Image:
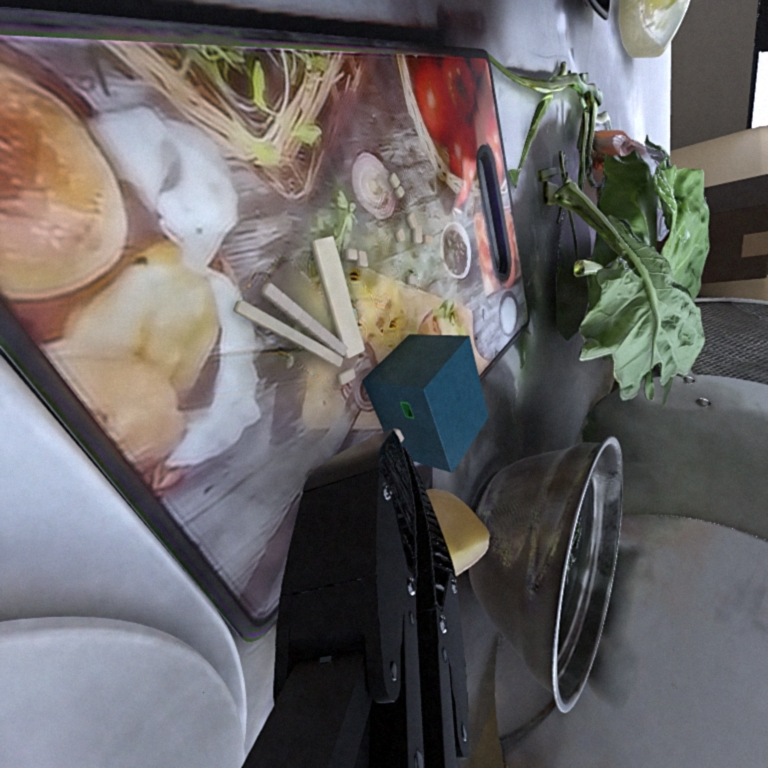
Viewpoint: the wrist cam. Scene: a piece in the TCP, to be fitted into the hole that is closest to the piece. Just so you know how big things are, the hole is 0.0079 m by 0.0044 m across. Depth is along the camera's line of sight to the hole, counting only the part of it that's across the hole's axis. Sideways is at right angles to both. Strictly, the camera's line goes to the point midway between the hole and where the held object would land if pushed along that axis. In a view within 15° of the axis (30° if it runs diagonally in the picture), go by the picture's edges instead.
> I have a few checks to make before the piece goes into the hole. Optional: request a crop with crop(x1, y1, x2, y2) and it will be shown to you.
crop(360, 360, 460, 460)
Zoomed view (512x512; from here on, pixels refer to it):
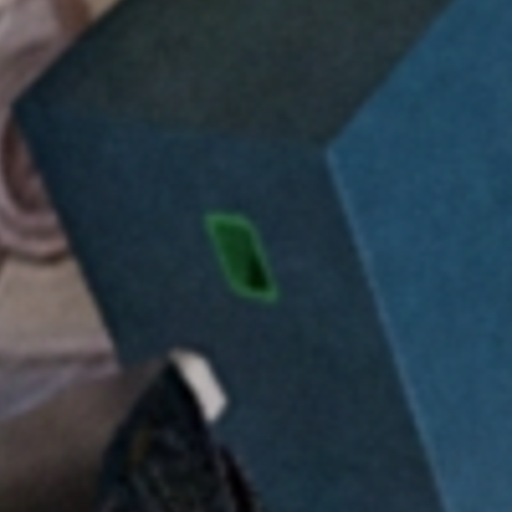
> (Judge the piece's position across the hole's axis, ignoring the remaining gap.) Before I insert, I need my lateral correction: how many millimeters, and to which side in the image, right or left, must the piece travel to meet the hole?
4 mm, left
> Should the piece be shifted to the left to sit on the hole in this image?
Yes
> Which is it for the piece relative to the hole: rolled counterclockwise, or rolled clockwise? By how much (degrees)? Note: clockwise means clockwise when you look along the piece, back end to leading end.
0°
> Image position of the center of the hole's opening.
[241, 256]
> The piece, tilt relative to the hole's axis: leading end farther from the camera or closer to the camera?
Closer
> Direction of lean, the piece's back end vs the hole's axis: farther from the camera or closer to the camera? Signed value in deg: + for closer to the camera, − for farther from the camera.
-8
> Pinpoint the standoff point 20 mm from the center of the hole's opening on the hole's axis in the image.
[115, 404]
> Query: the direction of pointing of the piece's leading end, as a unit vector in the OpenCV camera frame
[0.61, -0.65, 0.45]
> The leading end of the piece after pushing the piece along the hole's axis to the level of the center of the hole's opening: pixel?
[266, 293]
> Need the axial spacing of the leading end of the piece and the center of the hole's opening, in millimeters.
11 mm
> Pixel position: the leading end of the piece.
[201, 372]
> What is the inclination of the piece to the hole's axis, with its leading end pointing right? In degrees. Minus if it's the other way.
0
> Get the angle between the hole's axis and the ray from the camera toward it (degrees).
56°
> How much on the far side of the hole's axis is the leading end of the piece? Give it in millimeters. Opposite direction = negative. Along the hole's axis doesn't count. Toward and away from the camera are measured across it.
2
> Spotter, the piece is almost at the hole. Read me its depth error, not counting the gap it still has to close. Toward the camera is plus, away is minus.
-2 mm
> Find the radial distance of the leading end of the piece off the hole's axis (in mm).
4 mm
